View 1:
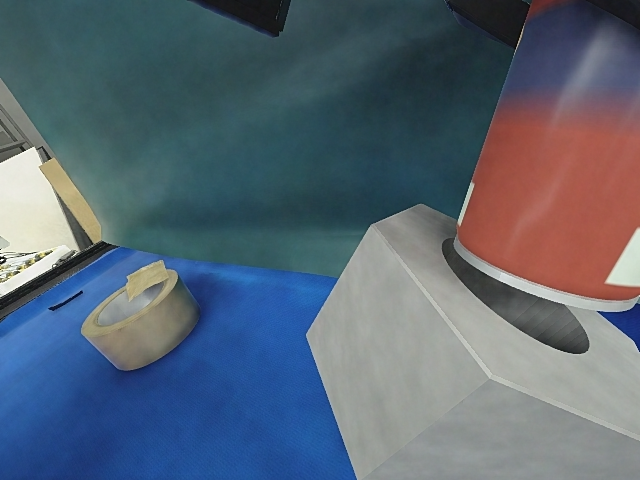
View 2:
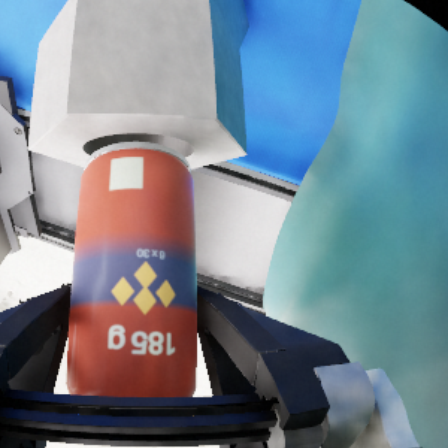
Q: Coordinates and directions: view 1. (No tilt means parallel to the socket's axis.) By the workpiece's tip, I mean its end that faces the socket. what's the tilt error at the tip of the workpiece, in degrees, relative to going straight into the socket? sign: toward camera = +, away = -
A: -4°

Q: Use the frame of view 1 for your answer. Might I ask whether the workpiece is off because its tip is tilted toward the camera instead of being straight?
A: No

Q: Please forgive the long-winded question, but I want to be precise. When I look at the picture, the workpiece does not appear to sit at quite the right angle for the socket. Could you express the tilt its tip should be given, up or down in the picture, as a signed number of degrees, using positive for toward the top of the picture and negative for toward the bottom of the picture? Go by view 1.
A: +17°
